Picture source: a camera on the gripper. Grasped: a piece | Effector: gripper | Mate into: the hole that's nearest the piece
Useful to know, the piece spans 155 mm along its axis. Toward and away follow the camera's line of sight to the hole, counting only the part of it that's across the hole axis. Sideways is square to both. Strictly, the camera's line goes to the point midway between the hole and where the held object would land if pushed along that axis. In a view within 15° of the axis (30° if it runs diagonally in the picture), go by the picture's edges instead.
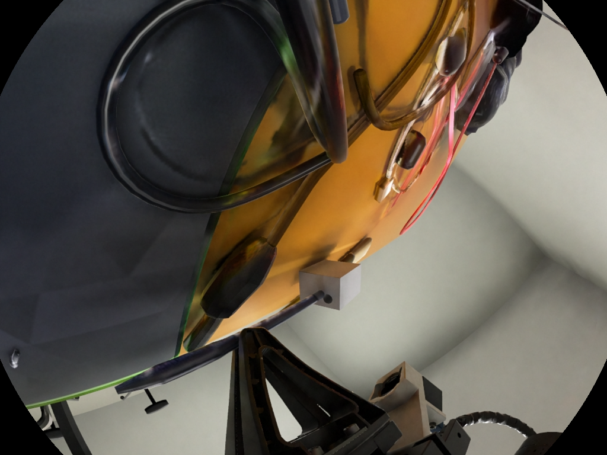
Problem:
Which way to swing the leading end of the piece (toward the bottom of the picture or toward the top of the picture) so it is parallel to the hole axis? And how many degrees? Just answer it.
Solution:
1.0 degrees up

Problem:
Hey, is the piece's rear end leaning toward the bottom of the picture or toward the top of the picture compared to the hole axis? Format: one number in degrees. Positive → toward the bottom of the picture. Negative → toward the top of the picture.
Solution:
-1.0

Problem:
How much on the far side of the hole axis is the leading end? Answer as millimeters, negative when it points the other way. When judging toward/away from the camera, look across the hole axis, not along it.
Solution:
1.4

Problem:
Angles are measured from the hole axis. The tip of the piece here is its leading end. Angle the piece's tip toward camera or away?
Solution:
toward

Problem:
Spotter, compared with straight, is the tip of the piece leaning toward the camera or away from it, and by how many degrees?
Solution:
Away from the camera, 6.8°

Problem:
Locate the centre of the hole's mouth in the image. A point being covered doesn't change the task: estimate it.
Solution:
(327, 299)

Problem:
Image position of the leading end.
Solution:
(320, 294)

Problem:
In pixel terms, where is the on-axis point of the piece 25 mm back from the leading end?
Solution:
(305, 303)

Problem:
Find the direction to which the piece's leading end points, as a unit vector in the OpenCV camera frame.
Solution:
[0.51, -0.02, 0.86]

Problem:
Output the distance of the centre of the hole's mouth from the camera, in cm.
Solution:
18.8 cm

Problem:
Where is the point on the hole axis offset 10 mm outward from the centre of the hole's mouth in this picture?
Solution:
(321, 303)

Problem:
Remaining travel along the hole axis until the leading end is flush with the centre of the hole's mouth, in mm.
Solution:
2.3 mm

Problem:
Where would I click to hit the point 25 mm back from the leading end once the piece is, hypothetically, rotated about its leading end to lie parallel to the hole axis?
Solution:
(302, 305)

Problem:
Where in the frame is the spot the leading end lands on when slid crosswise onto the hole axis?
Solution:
(326, 300)

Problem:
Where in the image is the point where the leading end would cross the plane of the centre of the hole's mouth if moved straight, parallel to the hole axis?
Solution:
(322, 293)
